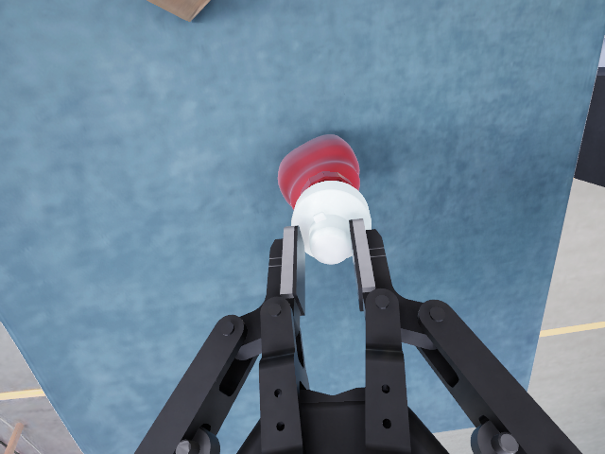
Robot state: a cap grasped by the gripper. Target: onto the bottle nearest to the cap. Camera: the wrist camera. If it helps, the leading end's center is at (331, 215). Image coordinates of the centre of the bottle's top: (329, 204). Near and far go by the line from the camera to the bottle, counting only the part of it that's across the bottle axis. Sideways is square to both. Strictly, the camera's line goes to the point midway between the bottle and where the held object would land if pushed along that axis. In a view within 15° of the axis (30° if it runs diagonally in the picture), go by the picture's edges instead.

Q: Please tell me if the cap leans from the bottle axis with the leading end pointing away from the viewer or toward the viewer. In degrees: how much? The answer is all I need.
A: toward, 1 degree

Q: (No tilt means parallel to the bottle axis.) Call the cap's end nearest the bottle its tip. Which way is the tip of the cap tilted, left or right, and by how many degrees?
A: Right, 9 degrees

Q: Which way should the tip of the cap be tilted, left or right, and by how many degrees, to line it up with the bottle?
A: Left, 9 degrees

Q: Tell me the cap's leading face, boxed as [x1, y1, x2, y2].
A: [294, 180, 368, 247]

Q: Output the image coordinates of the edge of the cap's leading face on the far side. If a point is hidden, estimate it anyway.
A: (342, 246)

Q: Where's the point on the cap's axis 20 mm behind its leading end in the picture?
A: (330, 232)

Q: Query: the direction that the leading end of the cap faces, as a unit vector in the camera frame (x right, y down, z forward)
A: [0.09, -0.46, 0.88]

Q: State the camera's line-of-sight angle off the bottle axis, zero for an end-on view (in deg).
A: 21 degrees

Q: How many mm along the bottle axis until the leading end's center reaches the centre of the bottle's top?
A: 19.8 mm

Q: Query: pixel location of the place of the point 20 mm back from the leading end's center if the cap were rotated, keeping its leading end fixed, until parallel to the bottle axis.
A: (336, 230)

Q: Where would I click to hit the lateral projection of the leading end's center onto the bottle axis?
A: (334, 216)

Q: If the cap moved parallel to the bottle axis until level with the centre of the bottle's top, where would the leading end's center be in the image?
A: (326, 204)
